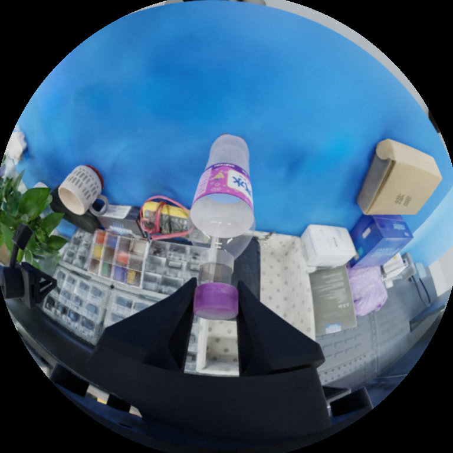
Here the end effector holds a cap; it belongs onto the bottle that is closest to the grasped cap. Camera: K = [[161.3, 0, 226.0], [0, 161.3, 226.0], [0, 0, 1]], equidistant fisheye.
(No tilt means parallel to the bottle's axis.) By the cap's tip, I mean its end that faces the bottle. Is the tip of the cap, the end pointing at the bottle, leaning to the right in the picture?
No

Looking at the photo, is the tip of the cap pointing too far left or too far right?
It's pointing too far left.

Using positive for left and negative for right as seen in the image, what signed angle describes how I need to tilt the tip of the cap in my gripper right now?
-3°

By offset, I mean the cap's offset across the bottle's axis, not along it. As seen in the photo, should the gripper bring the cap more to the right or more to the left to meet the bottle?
It should bring it more to the left.

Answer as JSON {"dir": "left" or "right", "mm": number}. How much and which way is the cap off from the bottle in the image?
{"dir": "right", "mm": 1.9}

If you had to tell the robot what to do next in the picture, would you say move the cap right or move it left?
I'd say move it left.

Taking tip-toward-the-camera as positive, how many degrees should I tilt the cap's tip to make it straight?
10 degrees

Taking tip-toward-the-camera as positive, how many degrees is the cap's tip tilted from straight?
-10 degrees

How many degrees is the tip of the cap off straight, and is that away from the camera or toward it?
10°, away from the camera
